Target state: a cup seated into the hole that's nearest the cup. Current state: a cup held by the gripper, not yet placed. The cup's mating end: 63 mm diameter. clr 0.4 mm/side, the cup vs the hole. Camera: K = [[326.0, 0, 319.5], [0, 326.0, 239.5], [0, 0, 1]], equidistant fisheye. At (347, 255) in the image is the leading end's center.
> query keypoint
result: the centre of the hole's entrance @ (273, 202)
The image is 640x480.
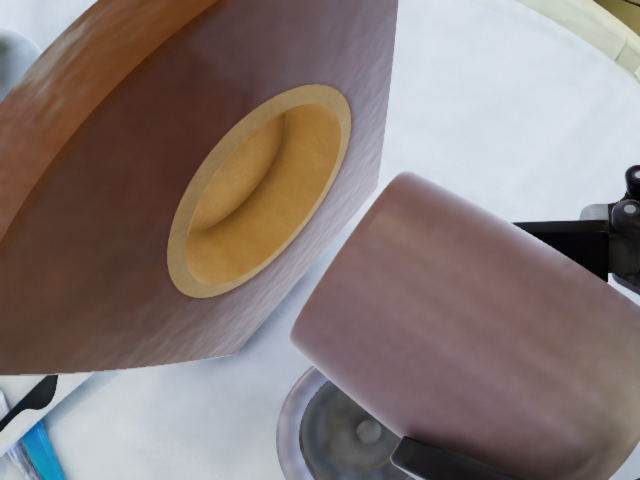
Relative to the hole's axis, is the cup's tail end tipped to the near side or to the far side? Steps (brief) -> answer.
Leading end at (347, 255)
50 mm back along its center line: (489, 352)
If it were straight, that would be at (486, 365)
The difference has a component of 5.1 px to the far side
At about 1.24 px/mm, that's 5.1 / 1.24 = 4.1 mm
Its tail end leans asin(4.1 / 50) = 5° that way, so its leading end points to the near side
Answer: Far side
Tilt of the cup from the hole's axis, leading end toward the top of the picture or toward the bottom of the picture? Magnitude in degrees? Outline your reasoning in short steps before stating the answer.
Leading end at (347, 255)
50 mm back along its center line: (489, 352)
If it were straight, that would be at (486, 365)
The difference has a component of 12.2 px toward the top of the picture
At about 3.59 px/mm, that's 12.2 / 3.59 = 3.4 mm
Its tail end leans asin(3.4 / 50) = 4° that way, so its leading end points toward the bottom of the picture
Answer: Down, 4°
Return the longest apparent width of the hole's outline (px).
216 px
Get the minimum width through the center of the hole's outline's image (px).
99 px
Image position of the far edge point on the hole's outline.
(301, 223)
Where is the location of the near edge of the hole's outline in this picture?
(222, 163)
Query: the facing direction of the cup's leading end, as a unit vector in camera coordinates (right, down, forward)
[-0.81, -0.56, 0.17]
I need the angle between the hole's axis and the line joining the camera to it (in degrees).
65°
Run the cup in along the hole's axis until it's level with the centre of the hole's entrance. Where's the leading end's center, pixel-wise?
(276, 199)
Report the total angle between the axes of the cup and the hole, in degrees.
6°
